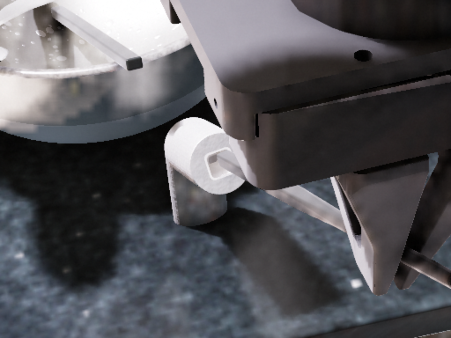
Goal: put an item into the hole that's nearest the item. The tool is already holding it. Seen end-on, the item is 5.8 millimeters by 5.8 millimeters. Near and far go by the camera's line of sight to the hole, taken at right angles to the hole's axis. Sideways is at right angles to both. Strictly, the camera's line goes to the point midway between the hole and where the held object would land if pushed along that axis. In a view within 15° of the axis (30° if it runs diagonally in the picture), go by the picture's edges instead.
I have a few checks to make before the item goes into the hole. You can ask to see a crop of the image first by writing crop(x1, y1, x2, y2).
crop(160, 90, 260, 190)
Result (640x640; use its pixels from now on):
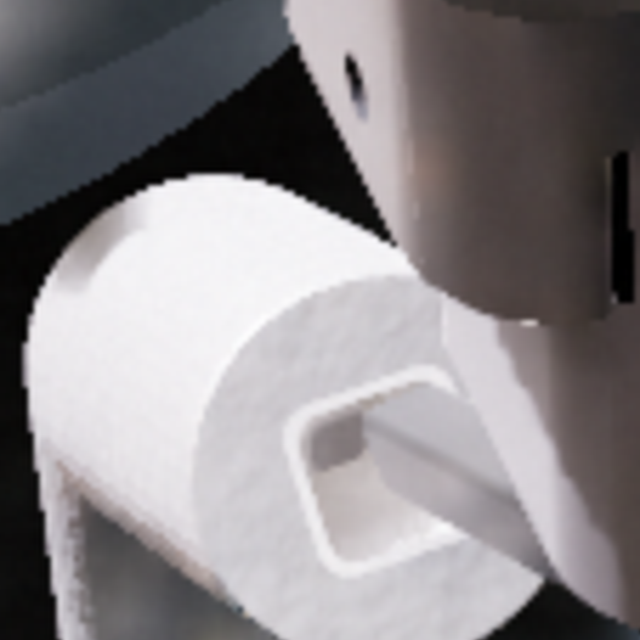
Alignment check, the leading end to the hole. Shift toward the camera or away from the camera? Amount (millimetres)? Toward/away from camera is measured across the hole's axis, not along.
Away, 3 mm
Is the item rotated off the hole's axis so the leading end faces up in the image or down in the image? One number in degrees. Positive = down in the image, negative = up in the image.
1
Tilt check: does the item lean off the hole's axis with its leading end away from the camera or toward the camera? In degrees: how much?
Away, 1°
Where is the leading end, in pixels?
(412, 437)
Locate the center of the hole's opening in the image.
(387, 471)
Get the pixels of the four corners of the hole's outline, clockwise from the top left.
(289, 423), (437, 372), (483, 518), (336, 570)
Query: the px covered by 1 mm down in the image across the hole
15.9
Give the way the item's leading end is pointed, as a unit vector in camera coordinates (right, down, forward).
[-0.23, -0.13, 0.97]
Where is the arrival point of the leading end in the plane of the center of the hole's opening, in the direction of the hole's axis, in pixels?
(369, 411)
